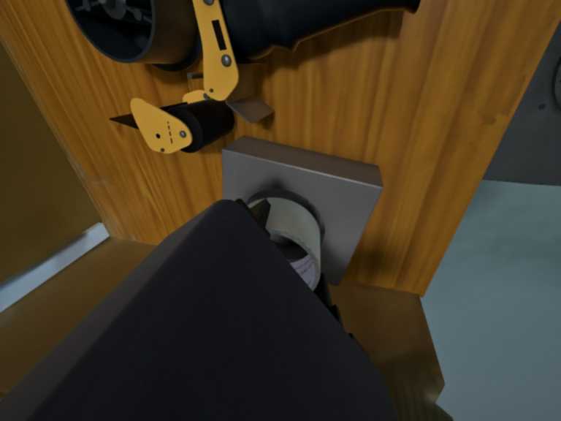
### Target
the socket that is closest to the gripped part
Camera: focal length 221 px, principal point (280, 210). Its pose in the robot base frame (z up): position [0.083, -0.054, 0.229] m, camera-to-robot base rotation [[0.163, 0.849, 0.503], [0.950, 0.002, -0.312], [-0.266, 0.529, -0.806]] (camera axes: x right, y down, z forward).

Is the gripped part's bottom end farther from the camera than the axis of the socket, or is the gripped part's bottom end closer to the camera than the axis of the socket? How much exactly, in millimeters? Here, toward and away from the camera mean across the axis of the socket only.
farther, 1 mm
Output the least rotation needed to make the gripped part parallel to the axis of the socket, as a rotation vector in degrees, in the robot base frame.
[7, 2, 0]
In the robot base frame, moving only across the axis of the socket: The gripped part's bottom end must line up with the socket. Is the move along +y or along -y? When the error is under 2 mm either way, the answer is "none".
none
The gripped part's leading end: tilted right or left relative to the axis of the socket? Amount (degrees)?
left, 6°
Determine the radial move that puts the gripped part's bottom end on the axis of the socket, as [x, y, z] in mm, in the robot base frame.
[-0.4, 1.0, 0.0]
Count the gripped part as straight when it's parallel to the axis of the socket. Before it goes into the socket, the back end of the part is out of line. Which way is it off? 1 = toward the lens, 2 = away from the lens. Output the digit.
1
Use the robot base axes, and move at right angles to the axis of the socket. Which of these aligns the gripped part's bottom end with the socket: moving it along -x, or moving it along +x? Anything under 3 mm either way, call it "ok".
ok
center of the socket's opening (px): (281, 227)
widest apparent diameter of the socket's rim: 87 px
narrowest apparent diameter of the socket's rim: 66 px
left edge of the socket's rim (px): (242, 209)
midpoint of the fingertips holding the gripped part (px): (290, 244)
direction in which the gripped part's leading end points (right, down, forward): [0.15, -0.50, 0.85]
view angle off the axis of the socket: 40°
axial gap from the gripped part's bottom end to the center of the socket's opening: 12 mm
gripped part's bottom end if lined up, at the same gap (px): (277, 234)
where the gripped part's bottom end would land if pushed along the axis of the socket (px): (280, 227)
